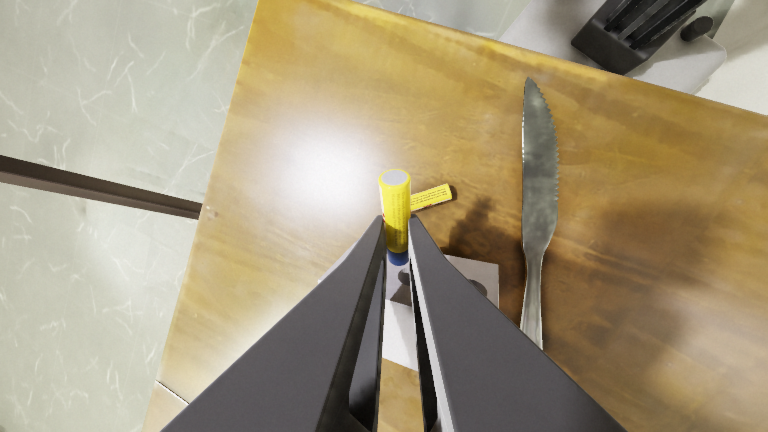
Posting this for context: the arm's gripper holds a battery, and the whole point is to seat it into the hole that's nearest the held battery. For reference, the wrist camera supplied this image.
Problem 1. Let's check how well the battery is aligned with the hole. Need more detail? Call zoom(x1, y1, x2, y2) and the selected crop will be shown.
zoom(330, 160, 480, 310)
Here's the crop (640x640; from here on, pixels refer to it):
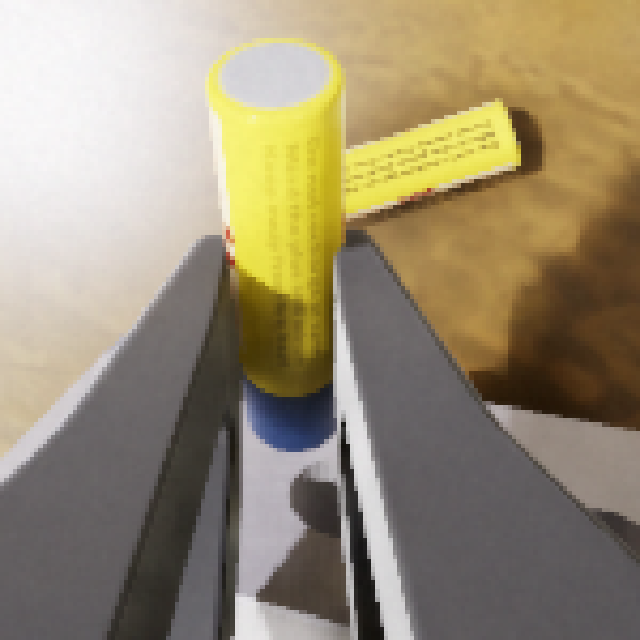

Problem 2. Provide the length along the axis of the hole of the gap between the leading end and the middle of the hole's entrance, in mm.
11

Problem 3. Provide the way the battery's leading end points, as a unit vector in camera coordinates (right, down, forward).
[0.08, 0.70, 0.71]

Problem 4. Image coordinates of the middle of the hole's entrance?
[349, 495]

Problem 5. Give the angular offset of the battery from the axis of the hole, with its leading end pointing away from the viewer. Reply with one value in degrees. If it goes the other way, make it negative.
19

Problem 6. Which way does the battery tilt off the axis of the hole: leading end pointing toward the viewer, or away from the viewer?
Away

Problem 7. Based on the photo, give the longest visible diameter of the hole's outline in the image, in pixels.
122

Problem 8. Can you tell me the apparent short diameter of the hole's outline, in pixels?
82

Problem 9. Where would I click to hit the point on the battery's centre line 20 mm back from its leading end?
[287, 292]

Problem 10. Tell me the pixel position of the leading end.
[295, 417]

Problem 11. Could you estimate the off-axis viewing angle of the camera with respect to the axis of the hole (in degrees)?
49

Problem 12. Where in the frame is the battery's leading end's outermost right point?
[343, 417]

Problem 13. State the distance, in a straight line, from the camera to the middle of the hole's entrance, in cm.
11.2 cm

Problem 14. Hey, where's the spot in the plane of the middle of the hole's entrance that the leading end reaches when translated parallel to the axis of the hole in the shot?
[298, 499]

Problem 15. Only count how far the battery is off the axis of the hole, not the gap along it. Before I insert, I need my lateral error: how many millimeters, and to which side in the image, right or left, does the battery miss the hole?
6 mm, left

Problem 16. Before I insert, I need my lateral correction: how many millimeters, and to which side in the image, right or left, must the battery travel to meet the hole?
6 mm, right

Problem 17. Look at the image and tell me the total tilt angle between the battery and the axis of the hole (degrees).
19

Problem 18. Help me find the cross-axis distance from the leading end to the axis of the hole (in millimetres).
6
